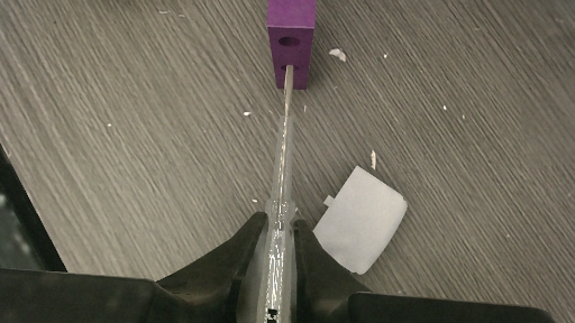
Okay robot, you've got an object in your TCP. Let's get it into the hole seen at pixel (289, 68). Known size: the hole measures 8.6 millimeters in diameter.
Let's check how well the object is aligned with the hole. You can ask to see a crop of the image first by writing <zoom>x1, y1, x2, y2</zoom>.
<zoom>210, 20, 330, 140</zoom>
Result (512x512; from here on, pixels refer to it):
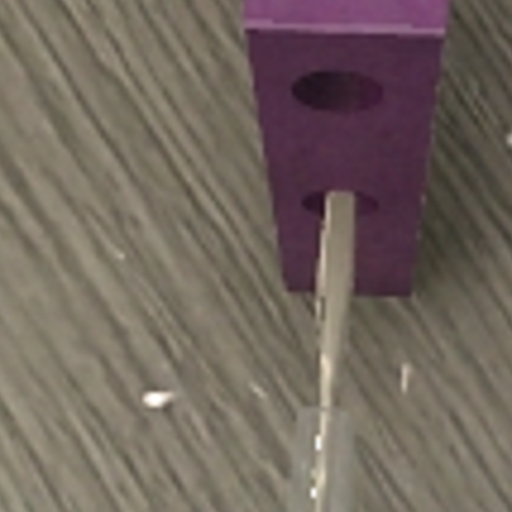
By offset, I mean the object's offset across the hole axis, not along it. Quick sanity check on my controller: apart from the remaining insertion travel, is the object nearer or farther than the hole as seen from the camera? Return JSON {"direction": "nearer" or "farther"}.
{"direction": "nearer"}
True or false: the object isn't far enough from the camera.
True
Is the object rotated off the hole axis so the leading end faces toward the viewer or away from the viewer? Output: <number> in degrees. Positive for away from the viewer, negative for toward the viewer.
-1
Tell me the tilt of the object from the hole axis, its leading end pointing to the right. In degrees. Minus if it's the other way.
+1
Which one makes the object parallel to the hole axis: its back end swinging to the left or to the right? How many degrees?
Right, 1 degree
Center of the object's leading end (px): [341, 193]
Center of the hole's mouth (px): [340, 204]
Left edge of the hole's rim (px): [301, 202]
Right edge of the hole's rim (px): [379, 206]
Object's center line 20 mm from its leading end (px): [328, 383]
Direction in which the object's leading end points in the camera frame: [0.07, -1.00, 0.07]
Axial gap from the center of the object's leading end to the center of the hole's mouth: 3 mm
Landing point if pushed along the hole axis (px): [343, 169]
